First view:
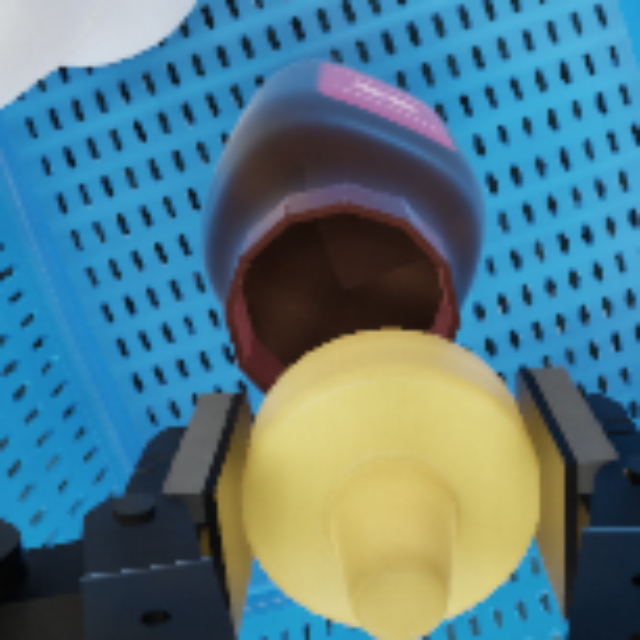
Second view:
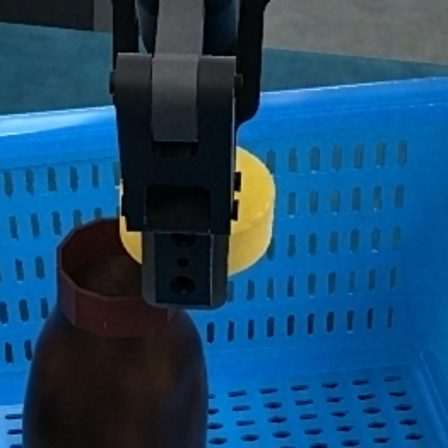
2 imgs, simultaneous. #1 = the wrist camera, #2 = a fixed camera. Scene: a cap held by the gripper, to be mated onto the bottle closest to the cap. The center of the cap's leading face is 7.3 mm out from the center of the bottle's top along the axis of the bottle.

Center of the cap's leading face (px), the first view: [388, 458]
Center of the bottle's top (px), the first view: [342, 318]
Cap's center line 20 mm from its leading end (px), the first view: [393, 524]
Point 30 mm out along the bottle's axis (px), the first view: [342, 398]
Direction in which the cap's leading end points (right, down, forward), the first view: [0.04, -0.20, 0.98]
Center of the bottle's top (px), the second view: [119, 257]
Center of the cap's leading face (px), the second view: [195, 230]
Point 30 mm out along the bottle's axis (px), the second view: [121, 171]
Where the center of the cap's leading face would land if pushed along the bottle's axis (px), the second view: [194, 250]
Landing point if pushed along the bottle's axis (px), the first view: [386, 437]
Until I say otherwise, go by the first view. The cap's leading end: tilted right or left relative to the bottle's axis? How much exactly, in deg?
0 degrees
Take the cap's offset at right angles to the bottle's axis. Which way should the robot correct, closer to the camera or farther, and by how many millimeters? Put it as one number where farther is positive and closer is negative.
-19.9 mm
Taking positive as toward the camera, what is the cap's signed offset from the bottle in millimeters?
-19.9 mm
